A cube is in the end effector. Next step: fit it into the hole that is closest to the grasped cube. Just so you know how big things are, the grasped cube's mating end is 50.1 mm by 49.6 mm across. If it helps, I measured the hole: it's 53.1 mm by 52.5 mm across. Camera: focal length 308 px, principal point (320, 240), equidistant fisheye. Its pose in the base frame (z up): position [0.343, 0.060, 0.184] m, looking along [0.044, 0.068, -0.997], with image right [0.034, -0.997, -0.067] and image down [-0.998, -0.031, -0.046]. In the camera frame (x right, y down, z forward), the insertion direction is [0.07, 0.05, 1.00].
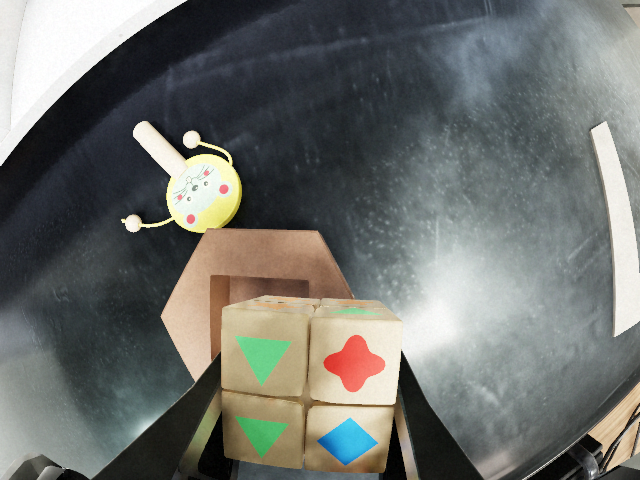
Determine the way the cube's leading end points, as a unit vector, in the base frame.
[-0.04, 0.00, -1.00]
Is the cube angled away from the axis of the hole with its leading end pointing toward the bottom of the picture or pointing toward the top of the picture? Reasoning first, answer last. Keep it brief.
Leading end at (318, 354)
50 mm back along its center line: (305, 403)
If it were straight, that would be at (305, 409)
The difference has a component of 6.2 px toward the top of the picture
At about 3.07 px/mm, that's 6.2 / 3.07 = 2.0 mm
Its back end leans asin(2.0 / 50) = 2° that way, so its leading end points toward the bottom of the picture
Answer: down
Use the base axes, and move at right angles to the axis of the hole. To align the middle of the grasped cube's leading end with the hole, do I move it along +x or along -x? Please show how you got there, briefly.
Move right ≈ -33.2 mm, along [0.03, -1.00, 0.00]
Move toward the bottom of the picture ≈ -4.8 mm, along [-1.00, -0.03, 0.00]
x: -33.2 × 0.03 + -4.8 × -1.0 = 3.8 mm
Answer: +x
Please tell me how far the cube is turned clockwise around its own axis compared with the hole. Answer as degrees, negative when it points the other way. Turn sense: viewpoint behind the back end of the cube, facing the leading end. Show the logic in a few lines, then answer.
Across its leading end, its midline runs from (262, 349) to (375, 356)
Matched to the hole, that would run from (262, 349) to (376, 355)
So it's rolled about 1° clockwise
Answer: 1
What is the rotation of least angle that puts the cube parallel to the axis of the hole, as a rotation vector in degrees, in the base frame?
[0, -2, 0]
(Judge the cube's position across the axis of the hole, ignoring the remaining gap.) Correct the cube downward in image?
No
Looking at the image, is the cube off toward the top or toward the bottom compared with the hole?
It's off toward the bottom of the image.
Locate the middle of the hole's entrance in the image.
(256, 328)
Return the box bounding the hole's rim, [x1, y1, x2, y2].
[210, 274, 309, 380]
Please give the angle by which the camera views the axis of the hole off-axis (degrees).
21
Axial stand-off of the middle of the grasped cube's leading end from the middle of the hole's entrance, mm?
22.9 mm
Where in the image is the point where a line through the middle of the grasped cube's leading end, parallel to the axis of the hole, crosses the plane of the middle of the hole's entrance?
(321, 339)
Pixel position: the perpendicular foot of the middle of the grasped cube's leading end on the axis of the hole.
(243, 340)
